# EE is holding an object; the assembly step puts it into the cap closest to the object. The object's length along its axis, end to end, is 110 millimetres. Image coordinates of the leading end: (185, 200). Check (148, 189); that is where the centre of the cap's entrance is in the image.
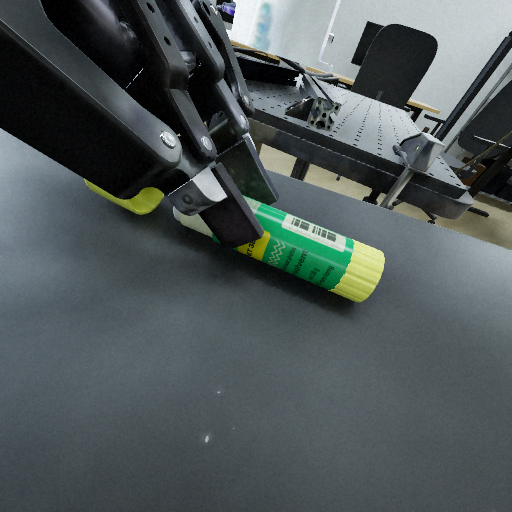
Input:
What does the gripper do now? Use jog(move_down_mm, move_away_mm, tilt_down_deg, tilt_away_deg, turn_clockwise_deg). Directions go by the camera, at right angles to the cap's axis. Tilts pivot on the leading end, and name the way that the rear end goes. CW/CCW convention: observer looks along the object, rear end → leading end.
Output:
jog(3.4, -6.8, 3, -3, 0)
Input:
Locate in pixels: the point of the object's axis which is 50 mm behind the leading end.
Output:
(265, 233)
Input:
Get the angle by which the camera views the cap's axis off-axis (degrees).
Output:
53.5°
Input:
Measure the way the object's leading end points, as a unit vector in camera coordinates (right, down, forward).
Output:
[-0.92, -0.39, 0.08]
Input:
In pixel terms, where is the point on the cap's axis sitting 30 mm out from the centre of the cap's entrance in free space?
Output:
(194, 211)
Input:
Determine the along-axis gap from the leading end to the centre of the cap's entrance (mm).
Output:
18.9 mm
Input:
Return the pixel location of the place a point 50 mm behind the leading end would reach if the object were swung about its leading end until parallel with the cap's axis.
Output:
(262, 237)
